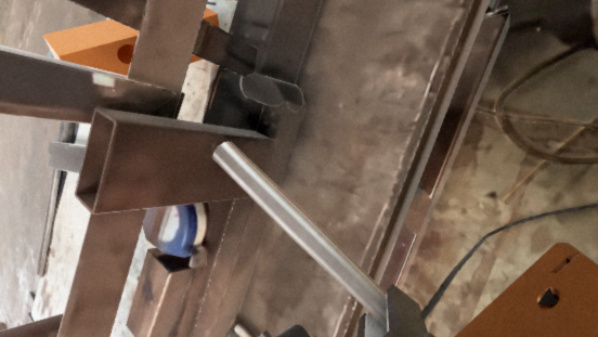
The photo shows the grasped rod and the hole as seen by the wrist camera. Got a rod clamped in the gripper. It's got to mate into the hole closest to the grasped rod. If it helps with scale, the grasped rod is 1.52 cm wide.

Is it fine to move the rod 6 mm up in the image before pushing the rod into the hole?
Not yet. Swing the rod's tail end 4° left and 11° up in the image, pivoting on its leading end. Then make that move, and guide it straight in.
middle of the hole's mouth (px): [128, 54]
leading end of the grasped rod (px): [222, 150]
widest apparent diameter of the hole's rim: 22 px
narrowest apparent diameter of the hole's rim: 20 px
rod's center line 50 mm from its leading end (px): [276, 203]
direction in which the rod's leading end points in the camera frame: [-0.71, -0.62, 0.33]
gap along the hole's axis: 140 mm
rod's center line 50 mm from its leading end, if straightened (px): [271, 198]
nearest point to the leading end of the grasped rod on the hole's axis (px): [220, 142]
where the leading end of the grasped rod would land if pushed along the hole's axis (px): [131, 61]
